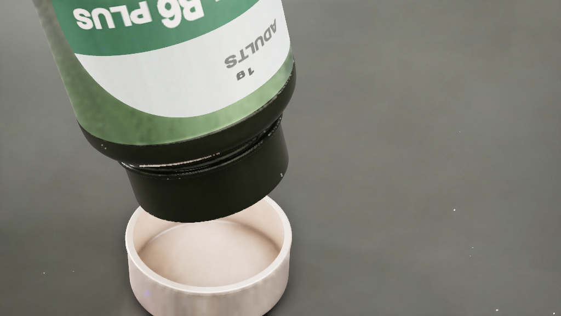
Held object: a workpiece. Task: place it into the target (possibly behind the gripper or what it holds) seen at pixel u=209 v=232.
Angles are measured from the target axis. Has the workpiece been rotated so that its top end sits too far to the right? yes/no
no

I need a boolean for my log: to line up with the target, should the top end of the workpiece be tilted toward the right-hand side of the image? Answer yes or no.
yes

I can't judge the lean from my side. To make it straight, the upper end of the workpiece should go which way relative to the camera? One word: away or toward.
toward

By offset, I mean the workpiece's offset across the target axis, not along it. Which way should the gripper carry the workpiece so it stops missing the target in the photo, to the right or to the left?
It should carry it to the left.

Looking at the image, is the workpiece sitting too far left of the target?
No

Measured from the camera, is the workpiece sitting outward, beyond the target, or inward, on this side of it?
Inward
